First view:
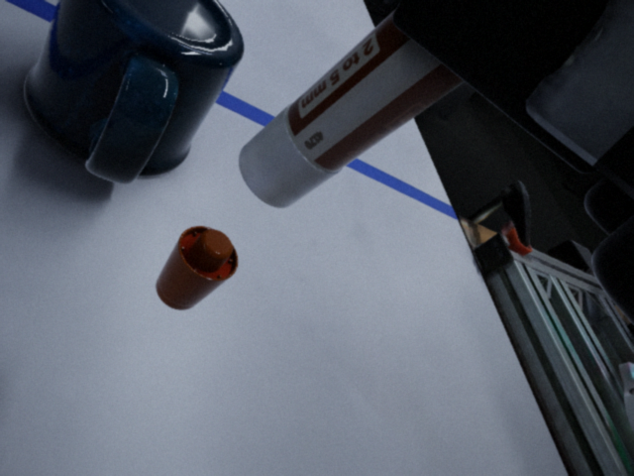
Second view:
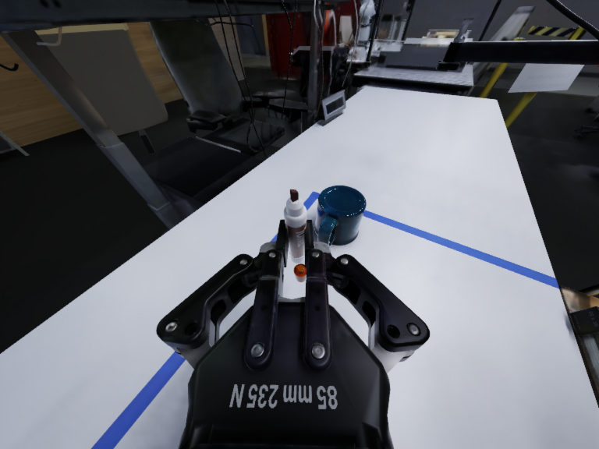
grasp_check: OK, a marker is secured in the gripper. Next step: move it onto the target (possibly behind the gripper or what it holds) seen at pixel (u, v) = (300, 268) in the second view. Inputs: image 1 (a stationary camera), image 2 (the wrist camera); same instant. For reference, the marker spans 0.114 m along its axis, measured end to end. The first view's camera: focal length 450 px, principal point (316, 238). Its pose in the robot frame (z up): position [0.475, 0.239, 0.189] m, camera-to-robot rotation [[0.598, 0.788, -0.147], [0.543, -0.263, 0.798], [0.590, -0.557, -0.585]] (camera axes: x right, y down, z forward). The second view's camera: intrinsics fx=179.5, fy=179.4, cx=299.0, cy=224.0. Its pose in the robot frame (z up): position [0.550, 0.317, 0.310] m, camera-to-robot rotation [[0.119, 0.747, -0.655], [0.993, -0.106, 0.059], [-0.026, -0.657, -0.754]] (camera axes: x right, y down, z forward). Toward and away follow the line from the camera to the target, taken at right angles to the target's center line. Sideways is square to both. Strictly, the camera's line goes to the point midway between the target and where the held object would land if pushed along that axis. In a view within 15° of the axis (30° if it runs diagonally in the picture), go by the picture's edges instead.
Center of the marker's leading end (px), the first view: (269, 175)
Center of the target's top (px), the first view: (218, 241)
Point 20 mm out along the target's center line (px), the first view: (254, 199)
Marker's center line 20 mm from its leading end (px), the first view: (327, 128)
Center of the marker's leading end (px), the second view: (297, 256)
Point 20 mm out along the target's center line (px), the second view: (300, 260)
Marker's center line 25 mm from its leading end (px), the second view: (297, 247)
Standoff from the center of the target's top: 31 mm
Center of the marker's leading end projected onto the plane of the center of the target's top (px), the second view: (298, 268)
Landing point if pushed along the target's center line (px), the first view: (211, 245)

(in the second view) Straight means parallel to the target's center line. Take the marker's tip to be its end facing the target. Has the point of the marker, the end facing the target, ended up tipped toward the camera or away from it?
Away from it

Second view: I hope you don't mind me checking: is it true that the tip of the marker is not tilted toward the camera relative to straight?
Yes

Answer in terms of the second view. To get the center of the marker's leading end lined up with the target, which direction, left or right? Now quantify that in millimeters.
Right, 3 mm

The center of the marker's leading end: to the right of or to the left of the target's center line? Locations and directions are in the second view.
Left

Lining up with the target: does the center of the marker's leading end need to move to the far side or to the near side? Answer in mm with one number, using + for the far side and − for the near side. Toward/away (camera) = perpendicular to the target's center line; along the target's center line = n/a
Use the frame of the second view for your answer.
0
